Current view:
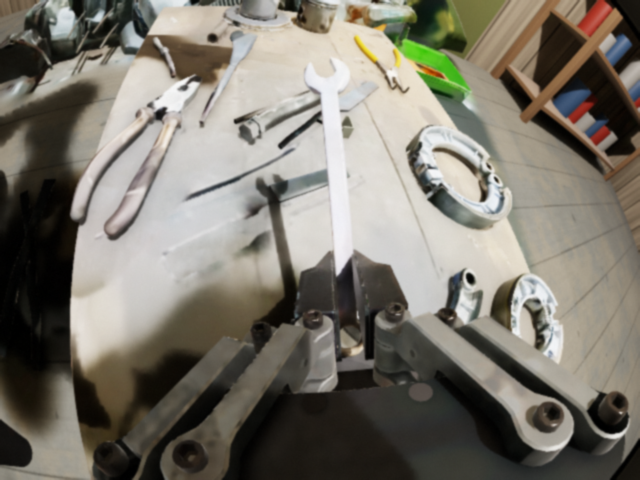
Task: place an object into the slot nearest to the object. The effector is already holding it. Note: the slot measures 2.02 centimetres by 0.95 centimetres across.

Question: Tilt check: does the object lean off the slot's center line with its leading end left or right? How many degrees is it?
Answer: left, 1°
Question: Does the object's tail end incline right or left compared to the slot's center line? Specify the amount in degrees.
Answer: right, 1°
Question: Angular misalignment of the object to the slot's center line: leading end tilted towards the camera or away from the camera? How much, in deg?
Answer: away, 1°
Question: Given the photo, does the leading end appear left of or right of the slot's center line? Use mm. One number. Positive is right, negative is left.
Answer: 0
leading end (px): [348, 354]
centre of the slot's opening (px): [348, 354]
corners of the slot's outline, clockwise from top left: [326, 352], [369, 349], [371, 355], [326, 359]
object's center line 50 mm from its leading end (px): [342, 244]
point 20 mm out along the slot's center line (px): [345, 312]
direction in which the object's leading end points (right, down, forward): [0.06, 1.00, -0.07]
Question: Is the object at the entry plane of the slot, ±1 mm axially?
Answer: yes
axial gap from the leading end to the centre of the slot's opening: 0 mm
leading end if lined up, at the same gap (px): [348, 353]
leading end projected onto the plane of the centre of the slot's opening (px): [348, 355]
